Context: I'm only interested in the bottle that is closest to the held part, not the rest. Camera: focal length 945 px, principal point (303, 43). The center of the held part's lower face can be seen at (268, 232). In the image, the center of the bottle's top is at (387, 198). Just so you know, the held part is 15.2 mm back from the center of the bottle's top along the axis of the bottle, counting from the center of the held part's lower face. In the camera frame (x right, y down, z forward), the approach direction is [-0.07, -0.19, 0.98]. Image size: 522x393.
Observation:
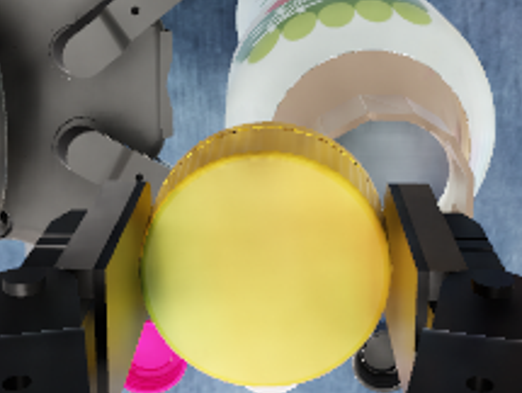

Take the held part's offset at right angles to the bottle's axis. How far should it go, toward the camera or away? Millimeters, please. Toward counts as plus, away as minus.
-5.5 mm

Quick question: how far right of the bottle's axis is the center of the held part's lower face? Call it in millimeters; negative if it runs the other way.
-21.8

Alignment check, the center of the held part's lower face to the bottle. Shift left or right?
Right

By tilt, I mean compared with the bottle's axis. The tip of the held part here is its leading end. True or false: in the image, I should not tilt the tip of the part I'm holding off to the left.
False

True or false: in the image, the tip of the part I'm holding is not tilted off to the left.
True

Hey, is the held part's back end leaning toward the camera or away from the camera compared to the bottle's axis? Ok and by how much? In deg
Toward, 1.2°

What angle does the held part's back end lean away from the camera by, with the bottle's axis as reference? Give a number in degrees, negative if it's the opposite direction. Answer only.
-1.2
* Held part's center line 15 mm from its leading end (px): (265, 270)
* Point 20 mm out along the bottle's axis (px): (405, 240)
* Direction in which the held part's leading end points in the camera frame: [-0.01, -0.18, 0.98]
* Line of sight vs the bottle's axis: 22.1°
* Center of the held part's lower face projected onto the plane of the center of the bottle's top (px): (266, 201)
